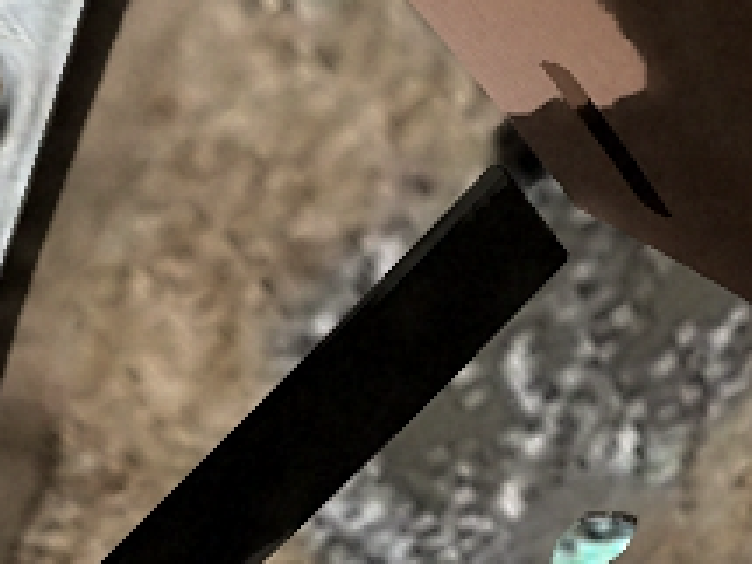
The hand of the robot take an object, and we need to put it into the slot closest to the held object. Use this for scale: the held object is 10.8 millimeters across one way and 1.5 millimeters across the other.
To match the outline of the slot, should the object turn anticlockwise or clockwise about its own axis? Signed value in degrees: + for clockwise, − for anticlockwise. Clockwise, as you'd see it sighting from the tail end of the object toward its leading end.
-16.5
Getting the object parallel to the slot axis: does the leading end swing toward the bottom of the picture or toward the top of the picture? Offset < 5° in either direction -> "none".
none
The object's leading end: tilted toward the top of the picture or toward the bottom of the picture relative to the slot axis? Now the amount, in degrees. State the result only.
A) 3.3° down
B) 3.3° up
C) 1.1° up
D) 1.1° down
B
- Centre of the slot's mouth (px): (607, 139)
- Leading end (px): (535, 210)
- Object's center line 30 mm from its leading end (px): (243, 505)
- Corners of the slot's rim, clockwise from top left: (535, 58), (565, 64), (676, 222), (643, 206)
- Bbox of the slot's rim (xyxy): [535, 58, 676, 222]
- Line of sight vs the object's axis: 80.1°
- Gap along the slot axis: 7.6 mm
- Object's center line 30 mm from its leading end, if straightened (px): (228, 487)
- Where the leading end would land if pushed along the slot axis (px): (609, 141)
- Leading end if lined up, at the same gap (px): (534, 208)
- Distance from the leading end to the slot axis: 0.1 mm
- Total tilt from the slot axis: 3.3°
